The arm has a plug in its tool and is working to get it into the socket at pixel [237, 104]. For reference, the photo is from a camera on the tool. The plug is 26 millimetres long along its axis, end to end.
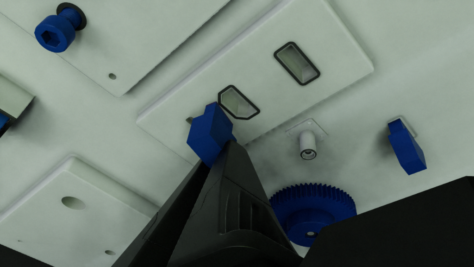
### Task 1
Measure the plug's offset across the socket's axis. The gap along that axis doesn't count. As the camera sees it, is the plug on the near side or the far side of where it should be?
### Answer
the far side
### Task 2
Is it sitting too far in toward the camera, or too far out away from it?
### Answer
Too far out away from it
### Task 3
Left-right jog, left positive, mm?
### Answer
-8.6 mm
